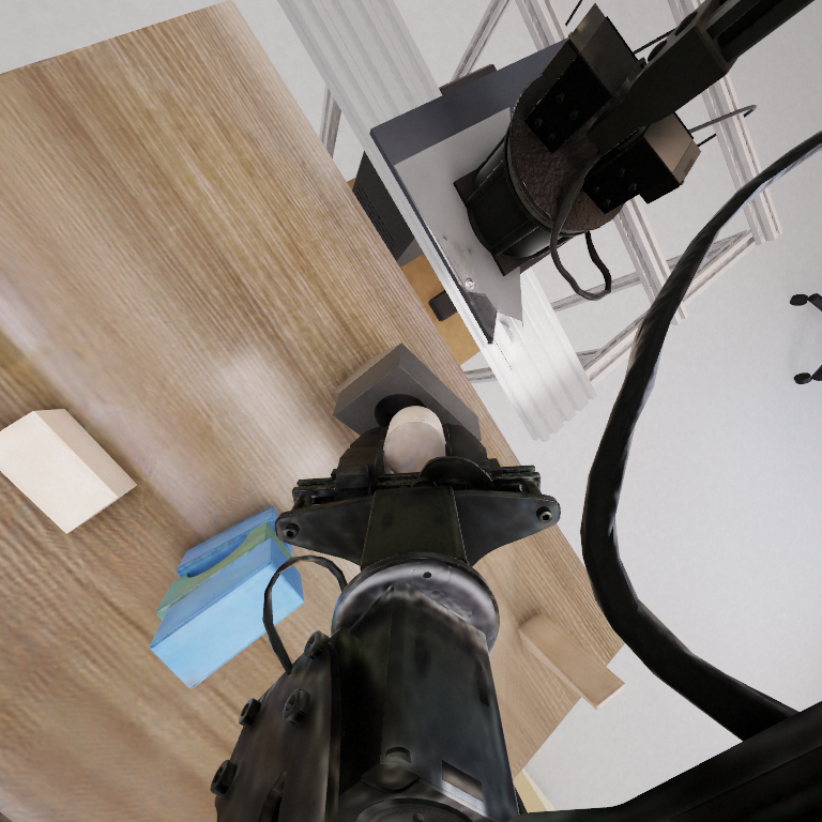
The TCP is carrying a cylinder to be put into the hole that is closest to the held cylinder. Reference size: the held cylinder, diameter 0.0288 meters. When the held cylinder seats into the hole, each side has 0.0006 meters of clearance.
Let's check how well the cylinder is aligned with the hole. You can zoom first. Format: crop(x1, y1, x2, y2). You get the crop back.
crop(340, 380, 490, 530)
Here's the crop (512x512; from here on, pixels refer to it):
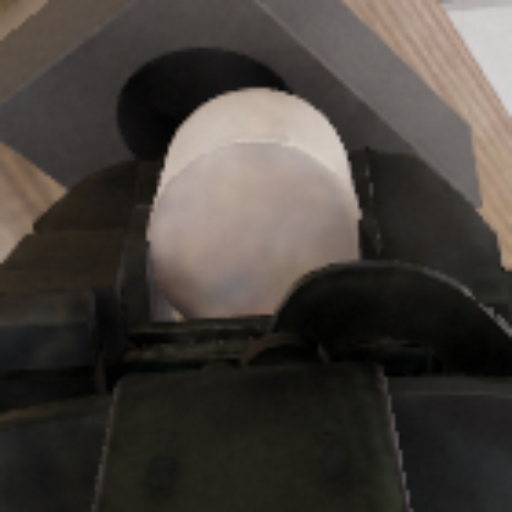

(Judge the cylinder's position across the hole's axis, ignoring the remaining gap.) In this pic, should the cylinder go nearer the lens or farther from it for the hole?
Nearer

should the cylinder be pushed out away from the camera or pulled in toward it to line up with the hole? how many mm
pulled in toward the camera, 1.2 mm

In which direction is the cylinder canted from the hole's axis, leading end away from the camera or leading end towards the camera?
Away

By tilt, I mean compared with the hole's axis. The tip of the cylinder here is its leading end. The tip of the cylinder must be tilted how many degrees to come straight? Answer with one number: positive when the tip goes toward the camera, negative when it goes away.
+27°

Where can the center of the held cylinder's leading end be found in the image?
(256, 177)

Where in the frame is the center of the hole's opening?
(207, 120)

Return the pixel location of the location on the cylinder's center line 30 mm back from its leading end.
(255, 243)

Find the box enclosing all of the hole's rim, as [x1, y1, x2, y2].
[116, 47, 299, 185]

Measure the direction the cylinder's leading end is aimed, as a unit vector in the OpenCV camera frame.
[0.02, -0.23, 0.97]

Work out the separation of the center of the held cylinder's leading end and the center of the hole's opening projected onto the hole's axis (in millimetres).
11.4 mm

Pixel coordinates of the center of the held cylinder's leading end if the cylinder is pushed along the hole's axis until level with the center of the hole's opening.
(258, 129)

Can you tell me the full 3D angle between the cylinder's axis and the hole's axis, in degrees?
27 degrees
